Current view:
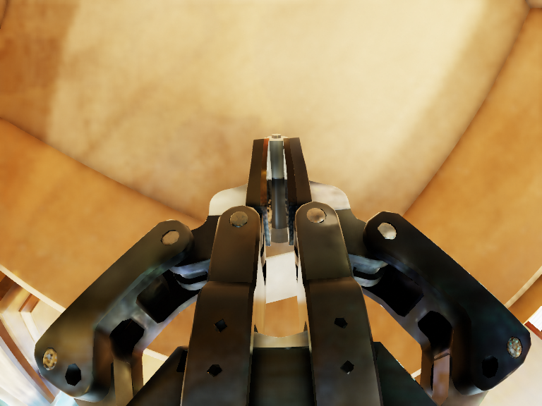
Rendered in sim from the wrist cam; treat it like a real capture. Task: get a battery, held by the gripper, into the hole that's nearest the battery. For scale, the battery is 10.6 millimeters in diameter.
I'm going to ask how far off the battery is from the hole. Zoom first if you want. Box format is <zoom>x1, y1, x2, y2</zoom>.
<zoom>210, 130, 340, 260</zoom>
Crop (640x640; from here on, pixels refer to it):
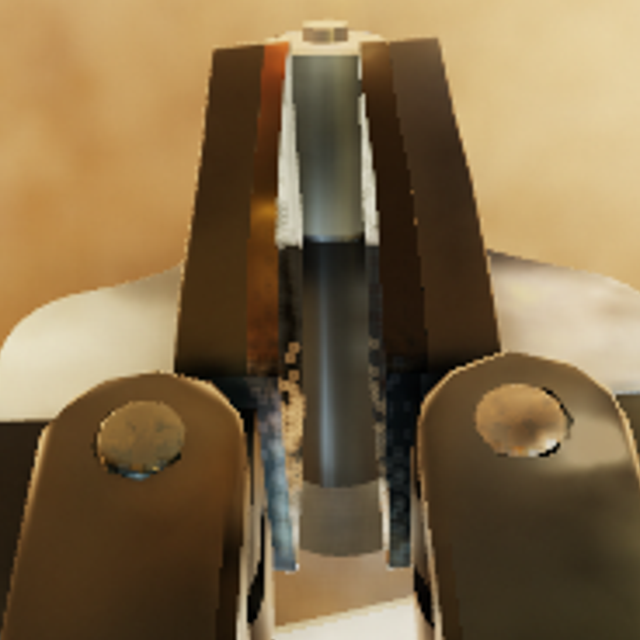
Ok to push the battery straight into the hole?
No. Shift the battery 3 mm away from the camera. Then slide it straight in.
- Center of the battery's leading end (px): [340, 465]
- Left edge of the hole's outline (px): [271, 514]
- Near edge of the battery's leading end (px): [341, 495]
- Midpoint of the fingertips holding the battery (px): [329, 137]
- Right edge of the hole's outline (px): [421, 508]
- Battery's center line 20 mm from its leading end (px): [334, 281]
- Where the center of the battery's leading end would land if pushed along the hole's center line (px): [342, 527]
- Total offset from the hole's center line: 3 mm
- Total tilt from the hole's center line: 1°
